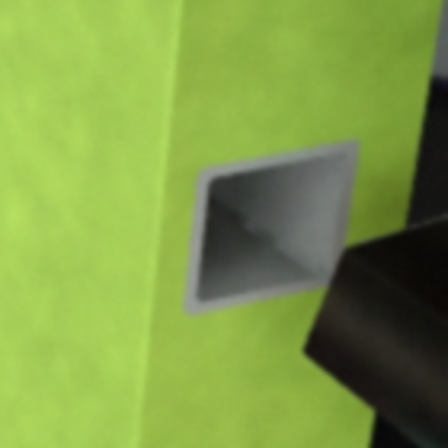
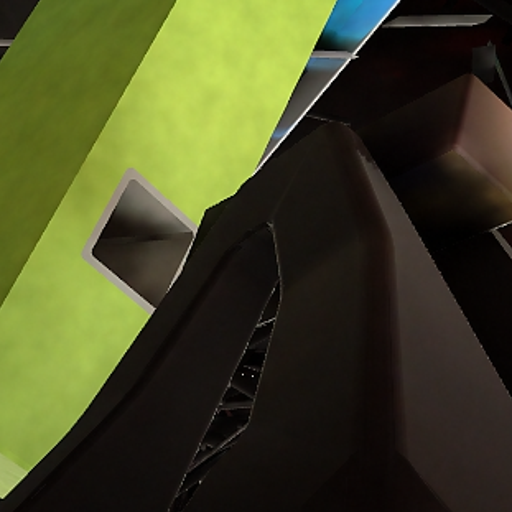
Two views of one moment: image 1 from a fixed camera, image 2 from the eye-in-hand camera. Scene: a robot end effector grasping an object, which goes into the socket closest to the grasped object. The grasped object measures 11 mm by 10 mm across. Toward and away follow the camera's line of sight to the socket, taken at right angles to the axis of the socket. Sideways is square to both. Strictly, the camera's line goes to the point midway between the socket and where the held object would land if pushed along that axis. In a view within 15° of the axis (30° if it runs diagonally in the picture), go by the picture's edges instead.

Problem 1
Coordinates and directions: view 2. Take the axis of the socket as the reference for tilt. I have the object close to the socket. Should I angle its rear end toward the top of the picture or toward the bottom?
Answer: Bottom
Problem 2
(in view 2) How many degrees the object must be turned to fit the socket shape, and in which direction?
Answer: 2° counterclockwise
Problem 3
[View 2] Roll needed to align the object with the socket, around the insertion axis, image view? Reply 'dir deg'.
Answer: ccw 2
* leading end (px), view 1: (375, 282)
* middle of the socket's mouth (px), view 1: (270, 228)
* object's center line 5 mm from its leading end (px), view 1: (433, 324)
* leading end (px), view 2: (226, 269)
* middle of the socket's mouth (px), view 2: (144, 243)
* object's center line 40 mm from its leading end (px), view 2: (499, 142)
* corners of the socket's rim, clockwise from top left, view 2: (131, 176), (195, 234), (157, 310), (89, 253)
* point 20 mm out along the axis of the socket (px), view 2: (258, 235)
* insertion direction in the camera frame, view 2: [-0.69, 0.14, 0.71]
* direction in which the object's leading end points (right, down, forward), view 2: [-0.65, 0.40, 0.65]
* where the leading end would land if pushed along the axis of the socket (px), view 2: (148, 272)
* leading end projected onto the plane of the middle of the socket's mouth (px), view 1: (247, 204)
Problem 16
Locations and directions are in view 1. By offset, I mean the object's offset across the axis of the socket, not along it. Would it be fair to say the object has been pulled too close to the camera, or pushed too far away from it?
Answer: pulled
